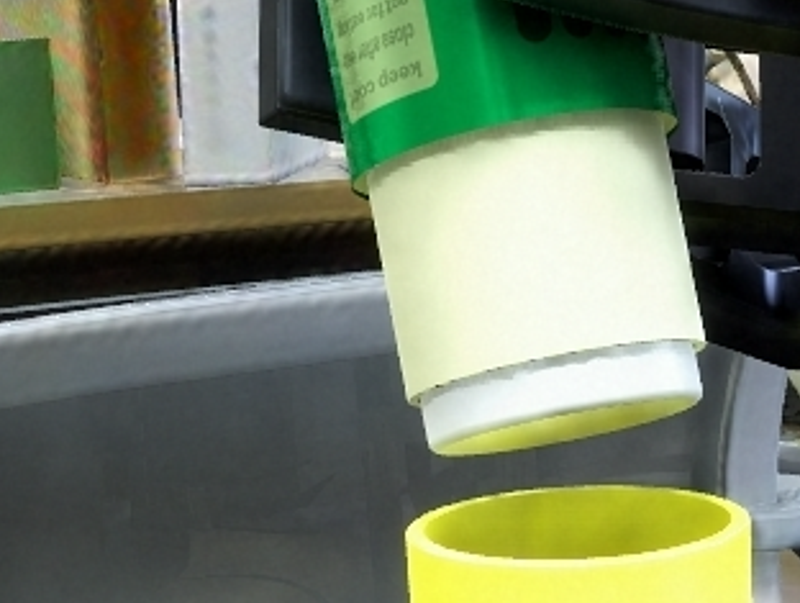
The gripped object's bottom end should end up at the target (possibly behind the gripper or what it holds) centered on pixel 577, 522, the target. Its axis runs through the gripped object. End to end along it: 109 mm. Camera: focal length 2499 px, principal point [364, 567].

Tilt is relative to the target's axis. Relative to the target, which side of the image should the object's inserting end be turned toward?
Left
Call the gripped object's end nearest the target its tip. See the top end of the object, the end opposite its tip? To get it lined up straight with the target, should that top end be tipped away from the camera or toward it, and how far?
Toward the camera, 17 degrees.
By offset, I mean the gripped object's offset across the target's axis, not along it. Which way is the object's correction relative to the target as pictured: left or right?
Right
